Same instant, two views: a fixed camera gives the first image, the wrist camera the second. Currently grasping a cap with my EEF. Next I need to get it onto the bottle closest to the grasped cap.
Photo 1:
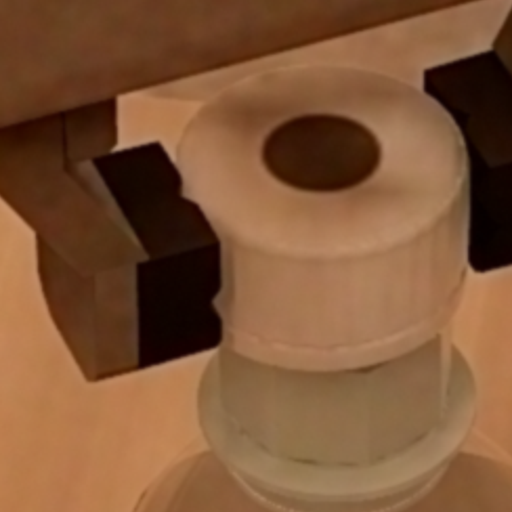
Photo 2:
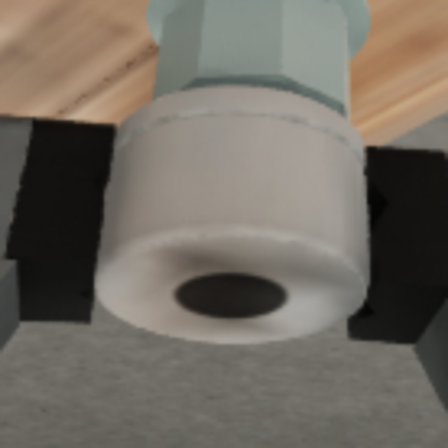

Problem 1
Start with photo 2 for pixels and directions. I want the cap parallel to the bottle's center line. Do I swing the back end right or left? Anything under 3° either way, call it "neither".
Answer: neither
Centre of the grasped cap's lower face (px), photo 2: (238, 151)
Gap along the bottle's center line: 3.3 mm
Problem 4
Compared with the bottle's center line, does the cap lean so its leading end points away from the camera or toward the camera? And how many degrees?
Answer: 0°
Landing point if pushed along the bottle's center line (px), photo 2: (240, 127)
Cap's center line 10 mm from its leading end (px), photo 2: (234, 230)
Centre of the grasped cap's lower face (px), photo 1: (321, 275)
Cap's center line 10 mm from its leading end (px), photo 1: (321, 205)
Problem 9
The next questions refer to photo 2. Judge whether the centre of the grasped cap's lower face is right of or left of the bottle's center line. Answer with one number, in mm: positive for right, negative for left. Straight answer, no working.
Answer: -1.5
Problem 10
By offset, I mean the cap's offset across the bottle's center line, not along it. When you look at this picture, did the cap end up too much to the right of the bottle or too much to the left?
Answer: left
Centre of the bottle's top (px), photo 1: (334, 292)
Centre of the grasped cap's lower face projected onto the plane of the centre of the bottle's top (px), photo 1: (322, 297)
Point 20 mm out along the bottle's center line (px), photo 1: (331, 154)
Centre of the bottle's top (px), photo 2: (252, 127)
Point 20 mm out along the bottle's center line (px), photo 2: (242, 291)
